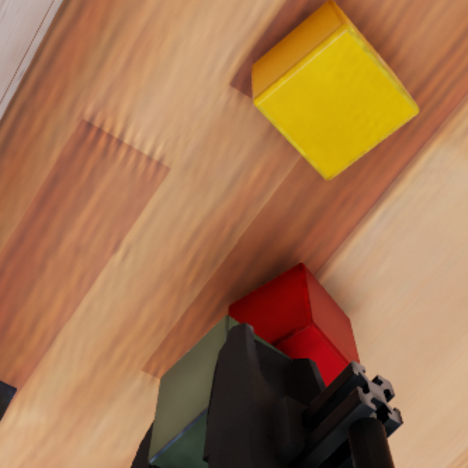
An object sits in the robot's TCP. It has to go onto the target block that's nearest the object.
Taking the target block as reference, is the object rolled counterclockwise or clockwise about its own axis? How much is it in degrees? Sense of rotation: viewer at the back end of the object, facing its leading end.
13 degrees counterclockwise
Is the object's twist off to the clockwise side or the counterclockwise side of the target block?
counterclockwise
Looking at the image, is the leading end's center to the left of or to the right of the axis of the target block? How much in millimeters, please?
17.9 mm left
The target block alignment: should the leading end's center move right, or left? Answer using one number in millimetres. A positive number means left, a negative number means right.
-17.9
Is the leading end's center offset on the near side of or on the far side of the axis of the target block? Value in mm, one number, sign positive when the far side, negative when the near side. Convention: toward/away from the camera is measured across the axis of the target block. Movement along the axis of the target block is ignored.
-7.2
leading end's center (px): (233, 372)
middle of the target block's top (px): (296, 379)
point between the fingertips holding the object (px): (225, 390)
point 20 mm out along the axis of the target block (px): (302, 436)
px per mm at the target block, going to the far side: 2.6
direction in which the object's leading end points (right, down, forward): [-0.02, -0.38, 0.93]
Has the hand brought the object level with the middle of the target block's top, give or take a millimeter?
no
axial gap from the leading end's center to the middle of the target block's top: 3.9 mm
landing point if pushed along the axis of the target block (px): (233, 362)
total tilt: 1 degree
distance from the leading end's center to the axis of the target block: 19.3 mm
